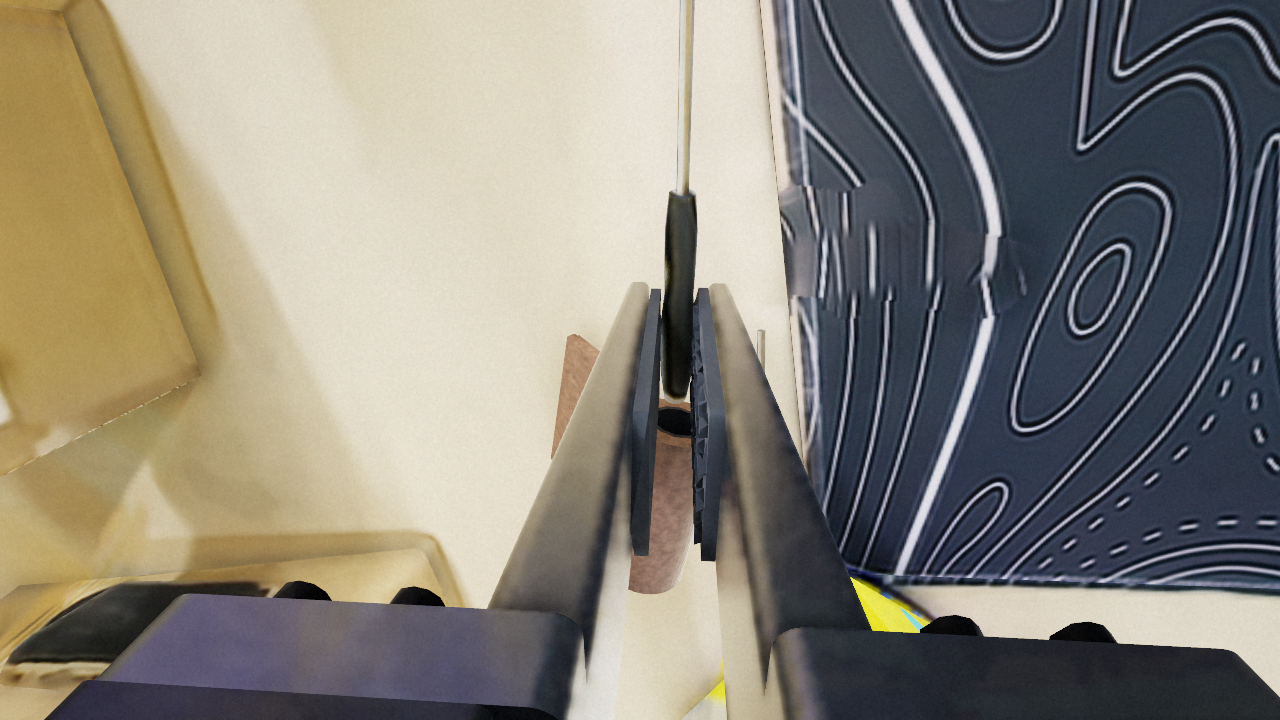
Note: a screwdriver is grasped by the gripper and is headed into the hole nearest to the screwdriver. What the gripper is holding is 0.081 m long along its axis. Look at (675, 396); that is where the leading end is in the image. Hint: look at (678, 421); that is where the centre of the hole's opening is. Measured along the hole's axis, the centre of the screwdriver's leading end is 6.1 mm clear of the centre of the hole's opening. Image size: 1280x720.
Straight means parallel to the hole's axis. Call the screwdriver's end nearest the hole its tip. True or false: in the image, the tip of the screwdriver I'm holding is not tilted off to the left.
True
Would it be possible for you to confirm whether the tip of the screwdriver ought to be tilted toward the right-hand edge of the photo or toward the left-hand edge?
It ought to be tilted toward the left-hand edge.
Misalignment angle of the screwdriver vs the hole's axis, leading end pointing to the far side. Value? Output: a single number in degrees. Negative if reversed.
14
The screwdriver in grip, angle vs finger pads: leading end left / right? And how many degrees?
0 degrees
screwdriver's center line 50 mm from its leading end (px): (682, 173)
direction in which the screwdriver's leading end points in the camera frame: [0.01, 0.79, 0.61]
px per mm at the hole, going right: 4.4
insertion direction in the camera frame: [-0.18, 0.89, 0.42]
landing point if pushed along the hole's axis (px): (669, 419)
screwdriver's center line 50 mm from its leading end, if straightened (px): (729, 164)
